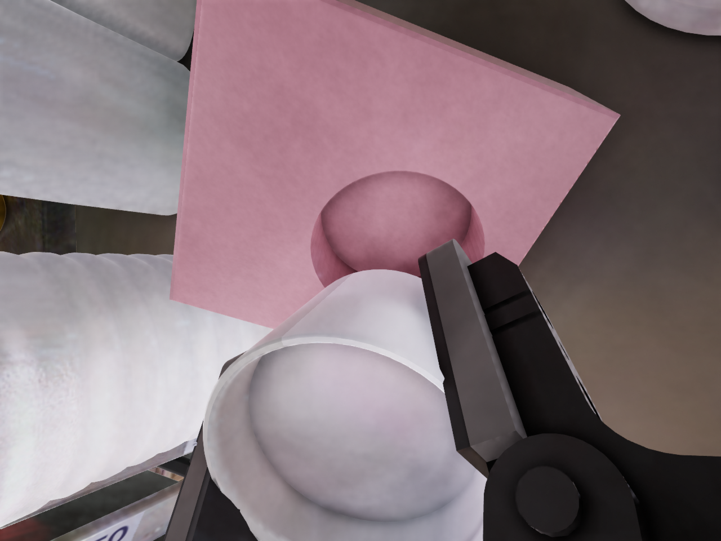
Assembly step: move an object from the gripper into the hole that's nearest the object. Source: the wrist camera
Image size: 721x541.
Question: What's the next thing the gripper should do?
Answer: Tilt the object's rear end 10° right and 16° farther from the camera, pivoting on its leading end. Shift the object 2.9 mm right and 6.3 mm closer to the camera. Then slide it straight in.
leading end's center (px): [385, 353]
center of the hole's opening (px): [396, 254]
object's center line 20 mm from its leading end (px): [364, 409]
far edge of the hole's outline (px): [396, 320]
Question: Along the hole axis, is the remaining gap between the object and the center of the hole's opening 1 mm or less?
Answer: no
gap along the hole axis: 31.4 mm
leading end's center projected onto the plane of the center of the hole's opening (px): [386, 273]
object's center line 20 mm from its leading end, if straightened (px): [384, 433]
